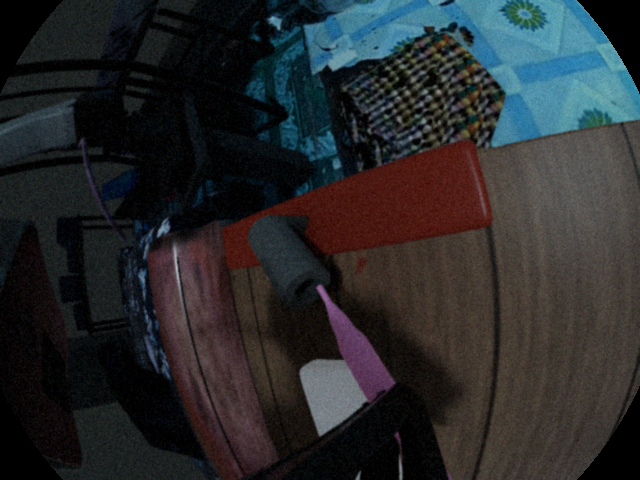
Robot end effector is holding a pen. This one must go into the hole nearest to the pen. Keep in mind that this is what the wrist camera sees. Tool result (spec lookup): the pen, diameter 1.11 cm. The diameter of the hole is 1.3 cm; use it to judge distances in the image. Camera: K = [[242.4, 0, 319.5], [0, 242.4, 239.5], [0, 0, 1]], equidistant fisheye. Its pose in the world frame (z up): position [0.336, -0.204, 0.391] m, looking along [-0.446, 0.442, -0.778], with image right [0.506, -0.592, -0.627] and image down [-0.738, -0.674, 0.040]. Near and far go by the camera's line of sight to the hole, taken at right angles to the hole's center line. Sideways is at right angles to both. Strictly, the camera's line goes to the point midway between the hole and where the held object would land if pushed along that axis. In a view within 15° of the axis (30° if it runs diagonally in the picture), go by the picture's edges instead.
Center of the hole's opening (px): [307, 289]
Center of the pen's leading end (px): [319, 286]
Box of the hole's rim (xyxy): [294, 278, 319, 299]
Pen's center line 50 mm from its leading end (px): [379, 389]
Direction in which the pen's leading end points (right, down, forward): [-0.41, -0.62, 0.67]
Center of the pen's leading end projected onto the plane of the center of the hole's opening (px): [314, 280]
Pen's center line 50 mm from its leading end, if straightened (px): [394, 379]
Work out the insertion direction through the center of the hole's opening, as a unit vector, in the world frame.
[-0.15, 0.97, -0.21]
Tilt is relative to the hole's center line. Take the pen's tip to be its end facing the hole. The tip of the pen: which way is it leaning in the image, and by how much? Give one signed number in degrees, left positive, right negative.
-7°
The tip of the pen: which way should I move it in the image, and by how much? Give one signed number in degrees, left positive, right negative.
7°
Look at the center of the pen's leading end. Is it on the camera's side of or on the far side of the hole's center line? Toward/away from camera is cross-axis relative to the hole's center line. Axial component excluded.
Camera's side
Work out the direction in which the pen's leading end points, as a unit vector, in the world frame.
[-0.05, 0.96, -0.29]
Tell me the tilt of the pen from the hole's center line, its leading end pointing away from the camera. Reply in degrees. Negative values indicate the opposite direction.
0
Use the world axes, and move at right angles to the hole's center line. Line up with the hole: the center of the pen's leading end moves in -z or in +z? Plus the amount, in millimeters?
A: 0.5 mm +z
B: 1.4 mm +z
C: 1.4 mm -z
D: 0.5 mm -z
B
